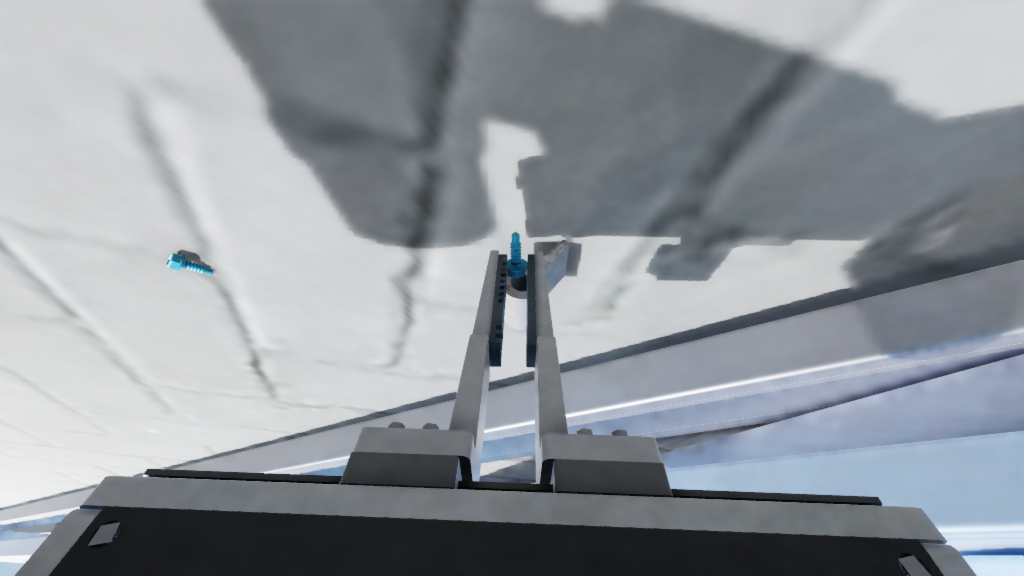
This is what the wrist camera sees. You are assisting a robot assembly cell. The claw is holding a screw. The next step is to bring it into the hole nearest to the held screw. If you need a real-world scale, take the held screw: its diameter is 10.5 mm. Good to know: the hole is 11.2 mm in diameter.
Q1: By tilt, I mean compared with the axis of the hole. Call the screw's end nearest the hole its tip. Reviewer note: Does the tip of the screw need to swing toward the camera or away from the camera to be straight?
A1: The tip needs to swing 17° away from the camera.
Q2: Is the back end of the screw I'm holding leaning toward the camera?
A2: No.
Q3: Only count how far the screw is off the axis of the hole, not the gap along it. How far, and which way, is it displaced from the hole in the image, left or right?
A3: 2.9 mm left
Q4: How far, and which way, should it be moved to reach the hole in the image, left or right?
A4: 2.9 mm right
